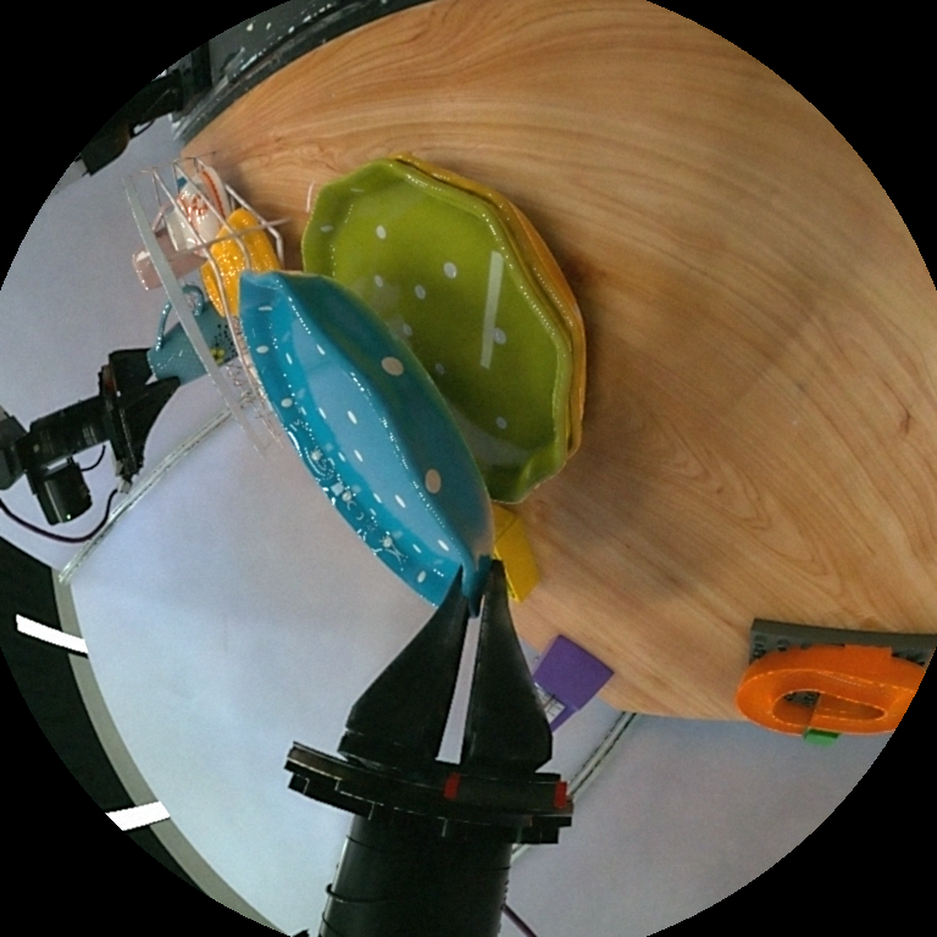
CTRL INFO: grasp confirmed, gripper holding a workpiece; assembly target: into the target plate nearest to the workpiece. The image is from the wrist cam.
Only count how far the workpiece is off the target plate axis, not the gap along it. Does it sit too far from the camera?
Yes.
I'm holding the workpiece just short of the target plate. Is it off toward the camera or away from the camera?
It's off away from the camera.
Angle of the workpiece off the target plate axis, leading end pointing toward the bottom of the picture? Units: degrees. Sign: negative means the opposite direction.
3
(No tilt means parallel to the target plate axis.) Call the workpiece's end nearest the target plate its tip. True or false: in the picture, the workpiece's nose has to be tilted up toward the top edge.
True
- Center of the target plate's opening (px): (397, 357)
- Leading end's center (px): (368, 436)
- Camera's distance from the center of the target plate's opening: 18.2 cm
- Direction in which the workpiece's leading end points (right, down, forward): [0.69, -0.57, 0.46]
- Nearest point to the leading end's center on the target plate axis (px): (345, 391)
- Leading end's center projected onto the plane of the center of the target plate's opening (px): (415, 401)
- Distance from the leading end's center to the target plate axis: 27.7 mm
